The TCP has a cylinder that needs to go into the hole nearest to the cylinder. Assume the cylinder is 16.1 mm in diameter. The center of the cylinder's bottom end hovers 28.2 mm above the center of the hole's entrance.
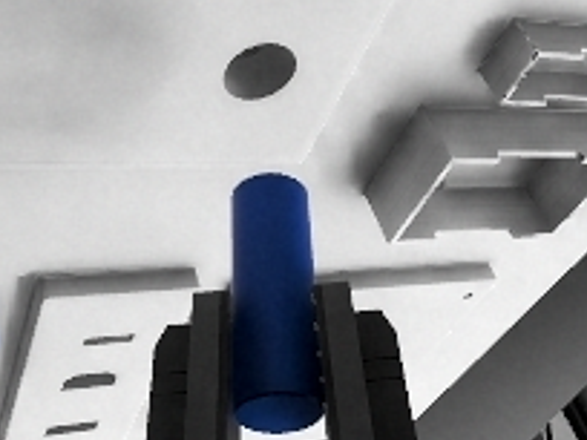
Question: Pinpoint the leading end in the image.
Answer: [269, 196]
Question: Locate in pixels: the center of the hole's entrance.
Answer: [259, 72]
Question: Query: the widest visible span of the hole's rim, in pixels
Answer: 76 px
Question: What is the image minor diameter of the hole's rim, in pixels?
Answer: 51 px
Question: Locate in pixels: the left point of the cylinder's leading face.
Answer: [232, 204]
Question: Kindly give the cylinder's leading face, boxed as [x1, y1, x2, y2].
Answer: [231, 171, 308, 220]
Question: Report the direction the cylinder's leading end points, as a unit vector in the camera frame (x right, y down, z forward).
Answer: [-0.02, -0.78, 0.63]
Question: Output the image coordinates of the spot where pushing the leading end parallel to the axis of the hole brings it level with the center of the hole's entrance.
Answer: [232, 100]
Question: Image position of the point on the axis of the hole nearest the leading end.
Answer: [300, 169]
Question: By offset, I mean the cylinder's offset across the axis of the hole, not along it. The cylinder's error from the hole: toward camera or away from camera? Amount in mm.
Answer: Away from camera, 5.1 mm.
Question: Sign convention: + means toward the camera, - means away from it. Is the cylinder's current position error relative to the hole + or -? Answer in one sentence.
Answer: The error is -.
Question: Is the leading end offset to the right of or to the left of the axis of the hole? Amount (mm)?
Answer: left, 8.0 mm
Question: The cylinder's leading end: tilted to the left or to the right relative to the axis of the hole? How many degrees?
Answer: right, 14 degrees
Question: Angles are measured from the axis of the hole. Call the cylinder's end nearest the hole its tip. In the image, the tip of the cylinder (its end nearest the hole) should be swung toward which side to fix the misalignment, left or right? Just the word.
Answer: left
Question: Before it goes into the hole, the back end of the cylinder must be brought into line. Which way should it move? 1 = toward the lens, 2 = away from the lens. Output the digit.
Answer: 2
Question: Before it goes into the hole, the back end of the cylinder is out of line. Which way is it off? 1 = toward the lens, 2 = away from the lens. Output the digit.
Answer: 1
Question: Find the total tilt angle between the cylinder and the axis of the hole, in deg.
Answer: 16 degrees
